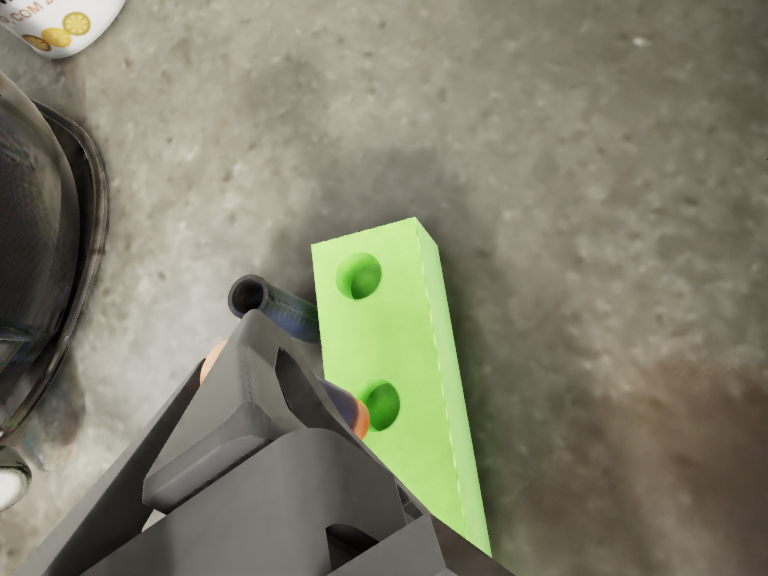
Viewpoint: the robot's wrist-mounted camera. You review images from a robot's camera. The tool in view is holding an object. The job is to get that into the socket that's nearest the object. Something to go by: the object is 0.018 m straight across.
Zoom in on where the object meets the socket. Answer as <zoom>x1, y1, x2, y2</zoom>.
<zoom>250, 310, 460, 520</zoom>
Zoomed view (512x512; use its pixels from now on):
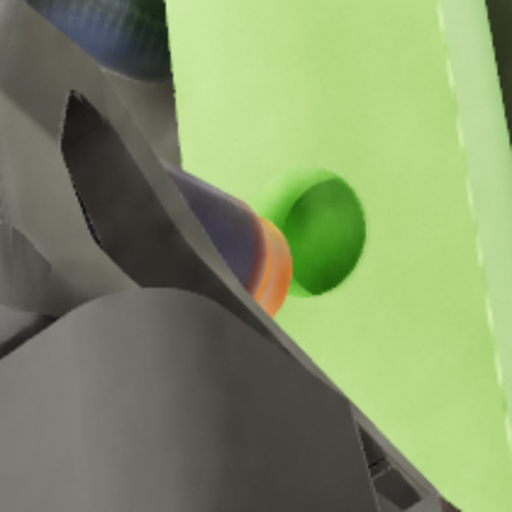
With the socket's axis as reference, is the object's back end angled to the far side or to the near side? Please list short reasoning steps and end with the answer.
Leading end at [239, 277]
30 mm back along its center line: [101, 216]
If it were straight, that would be at [137, 263]
The difference has a component of 48.7 px to the far side
At about 7.82 px/mm, that's 48.7 / 7.82 = 6.2 mm
Its back end leans asin(6.2 / 30) = 12° that way, so its leading end points to the near side
Answer: Far side
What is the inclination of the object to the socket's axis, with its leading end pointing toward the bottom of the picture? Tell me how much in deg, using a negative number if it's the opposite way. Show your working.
Leading end at [239, 277]
30 mm back along its center line: [101, 216]
If it were straight, that would be at [137, 263]
The difference has a component of 39.7 px toward the top of the picture
At about 9.0 px/mm, that's 39.7 / 9.0 = 4.4 mm
Its back end leans asin(4.4 / 30) = 8° that way, so its leading end points toward the bottom of the picture
Answer: +8
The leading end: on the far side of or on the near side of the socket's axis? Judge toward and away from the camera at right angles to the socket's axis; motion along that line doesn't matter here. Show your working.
Leading end at [239, 277], socket at [304, 230]
Gap along the axis ≈ 30.6 mm
Pushed straight in, it lands at [318, 287]
Its miss has a component of 23.6 px to the near side
Scale that way ≈ 6.2 px/mm
Offset = 23.6 / 6.2 = 3.8 mm
Answer: Near side
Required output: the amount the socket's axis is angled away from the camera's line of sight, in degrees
21°
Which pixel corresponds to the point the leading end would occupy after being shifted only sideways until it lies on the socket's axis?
[225, 212]
